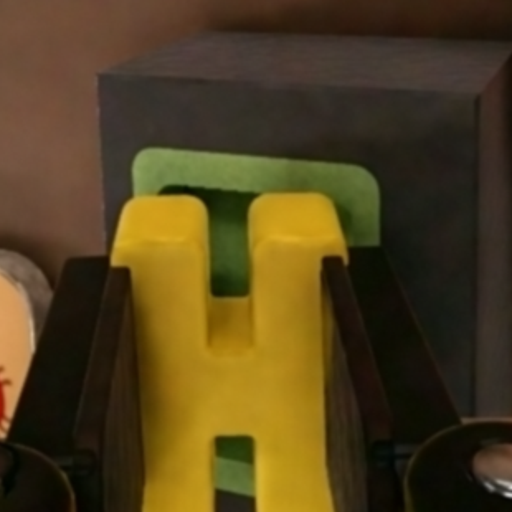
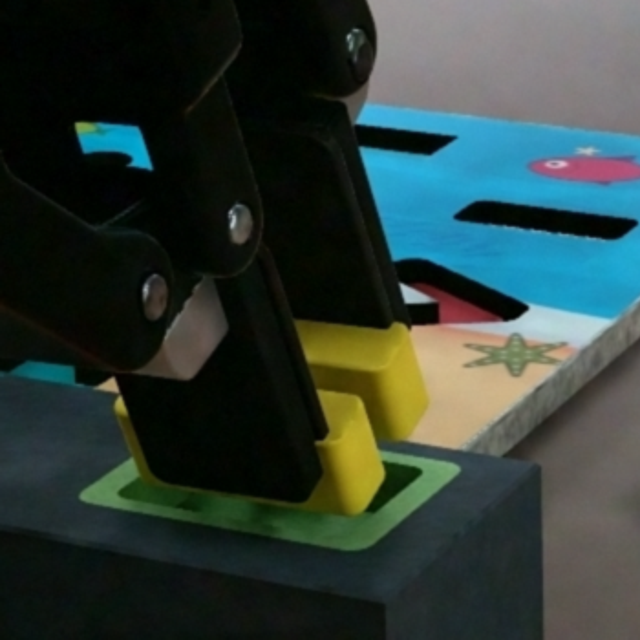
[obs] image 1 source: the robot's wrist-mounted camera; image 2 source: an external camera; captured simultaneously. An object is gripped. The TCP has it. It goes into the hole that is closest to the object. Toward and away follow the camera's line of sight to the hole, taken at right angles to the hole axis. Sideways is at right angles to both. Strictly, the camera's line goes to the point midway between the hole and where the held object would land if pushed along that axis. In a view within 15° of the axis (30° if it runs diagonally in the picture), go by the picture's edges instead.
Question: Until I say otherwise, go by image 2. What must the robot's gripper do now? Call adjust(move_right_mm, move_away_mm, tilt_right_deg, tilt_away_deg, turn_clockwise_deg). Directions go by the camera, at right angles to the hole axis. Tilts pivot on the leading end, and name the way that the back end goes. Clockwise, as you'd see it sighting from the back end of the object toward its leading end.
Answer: adjust(-2.0, 0.9, 12, 19, -1)
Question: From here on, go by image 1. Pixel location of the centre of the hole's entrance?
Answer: [253, 332]
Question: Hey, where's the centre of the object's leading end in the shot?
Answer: [231, 335]
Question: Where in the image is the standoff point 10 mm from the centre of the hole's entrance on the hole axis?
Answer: [219, 371]
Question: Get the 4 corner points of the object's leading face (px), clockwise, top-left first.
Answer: [121, 195], [334, 190], [335, 468], [134, 470]
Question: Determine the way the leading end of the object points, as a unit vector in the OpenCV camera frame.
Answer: [0.03, -0.21, 0.98]
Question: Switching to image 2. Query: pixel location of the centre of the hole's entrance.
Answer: [271, 482]
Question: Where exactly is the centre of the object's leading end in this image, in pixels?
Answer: [285, 440]
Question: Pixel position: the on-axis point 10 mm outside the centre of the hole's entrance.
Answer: [268, 408]
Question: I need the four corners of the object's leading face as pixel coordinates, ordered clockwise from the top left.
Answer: [216, 365], [436, 397], [360, 521], [134, 484]
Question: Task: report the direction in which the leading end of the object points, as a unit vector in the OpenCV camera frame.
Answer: [0.19, 0.77, 0.61]
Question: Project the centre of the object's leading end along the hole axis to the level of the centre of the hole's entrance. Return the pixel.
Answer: [287, 484]
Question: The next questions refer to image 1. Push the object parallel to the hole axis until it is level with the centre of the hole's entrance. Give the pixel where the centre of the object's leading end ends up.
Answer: [250, 313]
